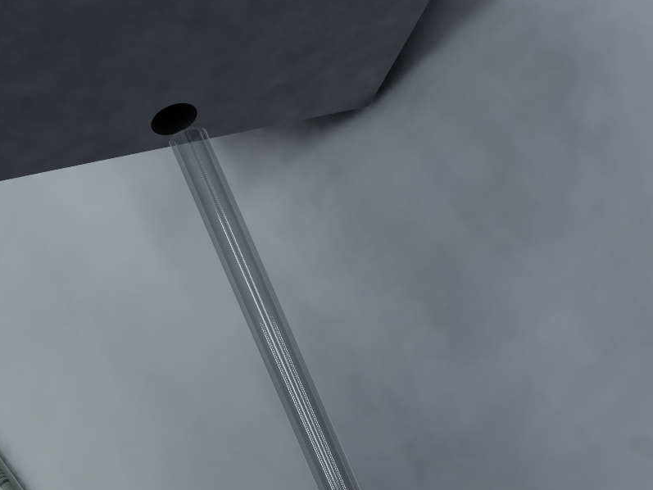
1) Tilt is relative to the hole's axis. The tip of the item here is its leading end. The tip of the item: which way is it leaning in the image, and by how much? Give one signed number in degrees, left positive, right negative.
-4°
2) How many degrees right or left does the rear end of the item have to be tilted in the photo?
4° right.
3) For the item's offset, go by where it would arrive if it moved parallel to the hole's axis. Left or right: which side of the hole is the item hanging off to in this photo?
right
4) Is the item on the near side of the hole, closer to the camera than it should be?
No
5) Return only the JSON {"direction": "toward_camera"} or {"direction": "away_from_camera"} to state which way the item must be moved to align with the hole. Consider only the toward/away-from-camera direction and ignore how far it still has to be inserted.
{"direction": "toward_camera"}
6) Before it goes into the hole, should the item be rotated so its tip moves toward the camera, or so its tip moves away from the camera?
It should be rotated so its tip moves away from the camera.
